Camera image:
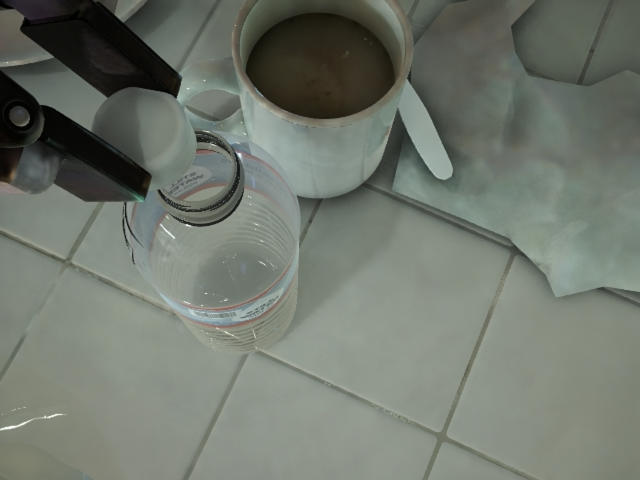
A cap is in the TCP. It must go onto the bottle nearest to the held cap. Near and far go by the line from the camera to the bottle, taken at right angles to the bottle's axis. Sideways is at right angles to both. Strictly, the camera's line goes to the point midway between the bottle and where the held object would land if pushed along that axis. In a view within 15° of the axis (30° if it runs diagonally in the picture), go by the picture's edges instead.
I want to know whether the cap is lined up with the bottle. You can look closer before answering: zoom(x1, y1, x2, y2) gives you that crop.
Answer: zoom(10, 40, 300, 330)
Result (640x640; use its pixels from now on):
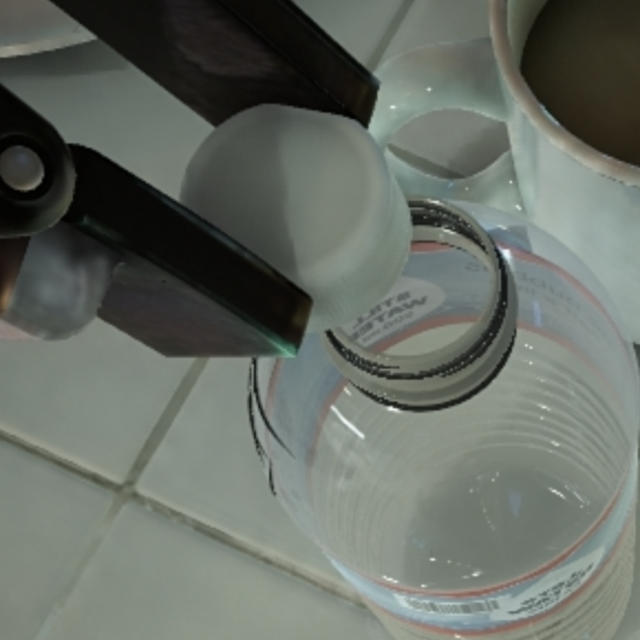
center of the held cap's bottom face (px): (308, 237)
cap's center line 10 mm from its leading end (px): (289, 202)
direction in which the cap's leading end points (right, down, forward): [0.01, 0.30, 0.96]
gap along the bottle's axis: 10.3 mm
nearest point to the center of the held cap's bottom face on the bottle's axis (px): (396, 245)
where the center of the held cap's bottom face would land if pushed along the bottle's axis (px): (323, 269)
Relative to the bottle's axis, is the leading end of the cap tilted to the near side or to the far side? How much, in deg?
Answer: 2° to the near side
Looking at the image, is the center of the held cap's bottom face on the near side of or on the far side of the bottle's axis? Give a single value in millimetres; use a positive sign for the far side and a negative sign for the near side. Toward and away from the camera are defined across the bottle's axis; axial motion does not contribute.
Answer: 5.1
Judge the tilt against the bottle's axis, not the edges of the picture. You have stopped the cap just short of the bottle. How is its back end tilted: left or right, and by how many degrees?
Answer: Left, 2°
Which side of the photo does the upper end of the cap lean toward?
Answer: The left.
